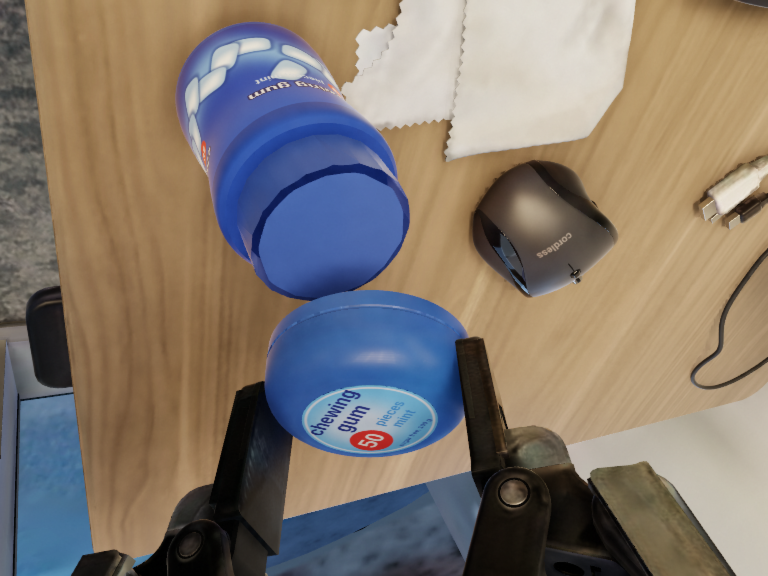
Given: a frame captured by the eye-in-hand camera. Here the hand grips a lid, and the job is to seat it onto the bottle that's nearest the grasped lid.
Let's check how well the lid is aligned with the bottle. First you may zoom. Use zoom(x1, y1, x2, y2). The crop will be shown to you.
zoom(160, 80, 630, 550)
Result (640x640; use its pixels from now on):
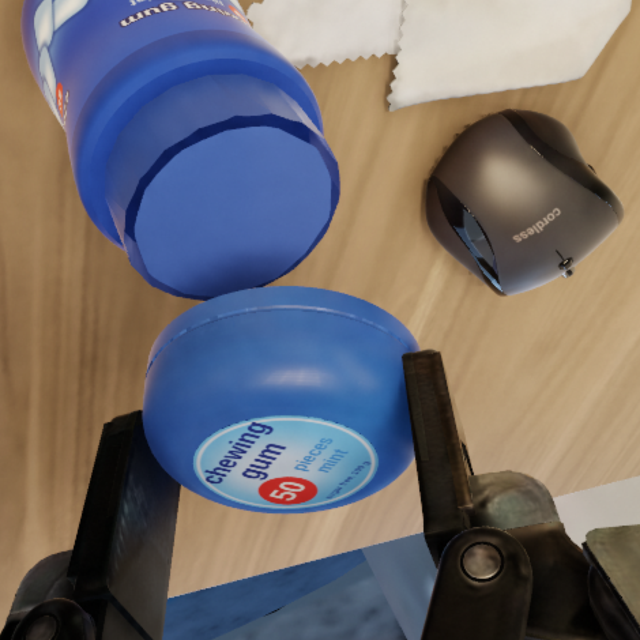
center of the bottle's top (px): (237, 218)
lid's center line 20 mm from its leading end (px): (286, 461)
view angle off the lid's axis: 54°
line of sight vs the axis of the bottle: 42°
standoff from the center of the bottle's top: 26.8 mm
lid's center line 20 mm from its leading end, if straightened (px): (327, 451)
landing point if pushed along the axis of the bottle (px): (241, 286)
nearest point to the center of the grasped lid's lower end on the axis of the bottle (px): (286, 304)

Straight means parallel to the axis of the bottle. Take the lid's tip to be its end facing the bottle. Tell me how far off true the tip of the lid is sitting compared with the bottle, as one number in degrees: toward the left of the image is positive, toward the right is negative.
-22°

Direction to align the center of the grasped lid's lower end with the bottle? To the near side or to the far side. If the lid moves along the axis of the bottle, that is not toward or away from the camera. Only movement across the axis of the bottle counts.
near side

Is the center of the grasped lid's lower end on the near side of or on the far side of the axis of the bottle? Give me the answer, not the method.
far side
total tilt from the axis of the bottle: 22°
